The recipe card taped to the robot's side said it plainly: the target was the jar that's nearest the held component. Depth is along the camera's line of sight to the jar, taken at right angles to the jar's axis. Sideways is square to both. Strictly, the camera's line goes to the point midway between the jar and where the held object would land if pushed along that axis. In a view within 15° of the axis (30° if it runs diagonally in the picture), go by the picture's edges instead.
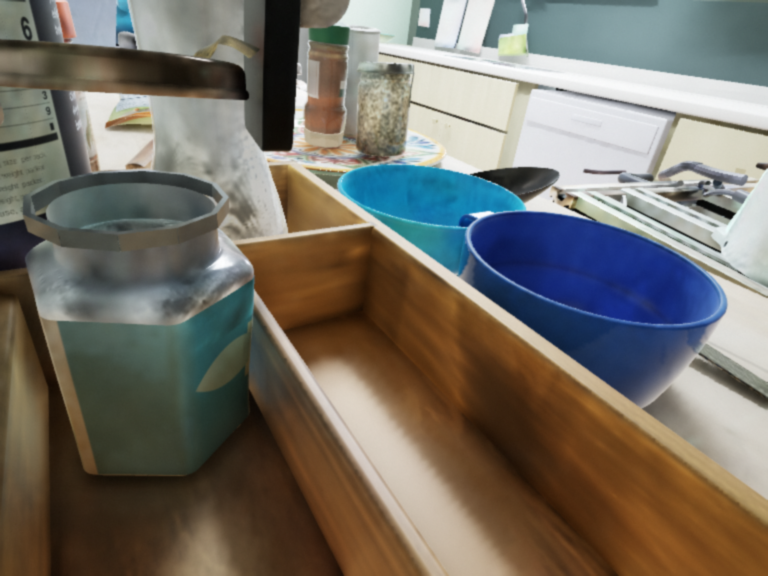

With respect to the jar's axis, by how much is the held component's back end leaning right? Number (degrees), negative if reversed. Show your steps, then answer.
Leading end at (125, 93)
10 mm back along its center line: (117, 39)
If it were straight, that would be at (116, 39)
The difference has a component of 0.9 px right
At about 5.73 px/mm, that's 0.9 / 5.73 = 0.2 mm
Its back end leans asin(0.2 / 10) = 1° that way, so its leading end points left
=> +1
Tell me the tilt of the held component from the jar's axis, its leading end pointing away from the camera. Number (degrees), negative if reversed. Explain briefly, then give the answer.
Leading end at (125, 93)
10 mm back along its center line: (117, 39)
If it were straight, that would be at (116, 39)
The difference has a component of 0.7 px away from the camera
At about 0.46 px/mm, that's 0.7 / 0.46 = 1.5 mm
Its back end leans asin(1.5 / 10) = 9° that way, so its leading end points toward the camera
=> -9
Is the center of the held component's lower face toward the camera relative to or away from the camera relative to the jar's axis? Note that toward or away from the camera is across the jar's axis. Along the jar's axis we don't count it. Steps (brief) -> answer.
Leading end at (125, 93), jar at (132, 196)
Gap along the axis ≈ 24.4 mm
Pushed straight on, it lands at (142, 203)
Its miss has a component of 7.4 px toward the camera
Scale that way ≈ 1.48 px/mm
Offset = 7.4 / 1.48 = 5.0 mm
=> Toward
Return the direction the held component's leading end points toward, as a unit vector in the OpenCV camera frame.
[-0.06, 0.93, 0.37]
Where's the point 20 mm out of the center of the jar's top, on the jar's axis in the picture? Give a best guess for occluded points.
(118, 110)
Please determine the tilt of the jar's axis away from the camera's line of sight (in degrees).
70
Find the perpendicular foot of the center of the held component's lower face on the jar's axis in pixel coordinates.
(114, 88)
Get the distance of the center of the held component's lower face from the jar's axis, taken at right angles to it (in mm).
5.3
